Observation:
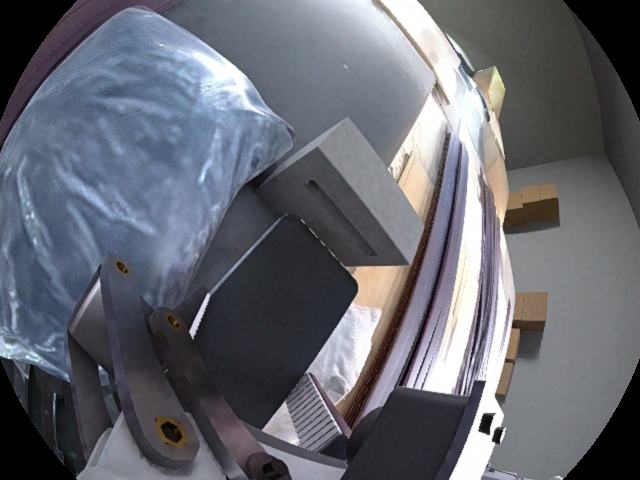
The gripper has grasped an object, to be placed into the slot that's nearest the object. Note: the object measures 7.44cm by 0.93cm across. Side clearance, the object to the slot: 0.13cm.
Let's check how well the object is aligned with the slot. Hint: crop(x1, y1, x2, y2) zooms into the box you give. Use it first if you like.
crop(160, 130, 460, 430)
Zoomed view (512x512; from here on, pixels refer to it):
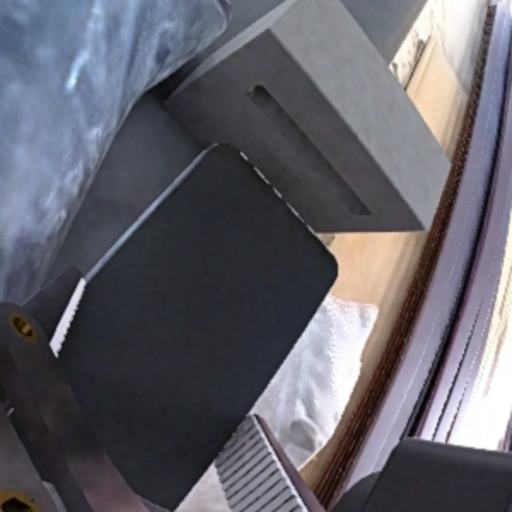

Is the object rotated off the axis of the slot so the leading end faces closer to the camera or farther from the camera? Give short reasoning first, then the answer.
If it were straight, the object would be seen about 65° from end-on
It's seen about 61° from end-on
Its tail end leans 65 - 61 = 4° closer to the camera, so its leading end points farther from the camera
Answer: farther

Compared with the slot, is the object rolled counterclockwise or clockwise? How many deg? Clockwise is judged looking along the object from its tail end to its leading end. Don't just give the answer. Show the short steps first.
Across its leading end, its midline runs from (227, 143) to (334, 261)
Matched to the slot, that would run from (231, 141) to (328, 261)
So it's rolled about 7° counterclockwise
Answer: 7° counterclockwise

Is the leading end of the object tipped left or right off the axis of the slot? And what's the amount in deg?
5° right

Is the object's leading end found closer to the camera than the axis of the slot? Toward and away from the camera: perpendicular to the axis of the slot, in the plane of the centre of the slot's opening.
no

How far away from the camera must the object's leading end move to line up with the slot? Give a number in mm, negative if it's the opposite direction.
-4.3
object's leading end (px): (284, 206)
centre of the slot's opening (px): (313, 157)
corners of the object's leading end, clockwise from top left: (222, 146), (232, 140), (341, 260), (327, 261)
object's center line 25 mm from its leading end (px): (247, 253)
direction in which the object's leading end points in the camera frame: [0.54, -0.67, 0.51]
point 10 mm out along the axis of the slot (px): (302, 174)
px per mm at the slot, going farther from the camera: 1.3
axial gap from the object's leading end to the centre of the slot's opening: 24.0 mm
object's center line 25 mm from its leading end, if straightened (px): (251, 257)
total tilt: 6°
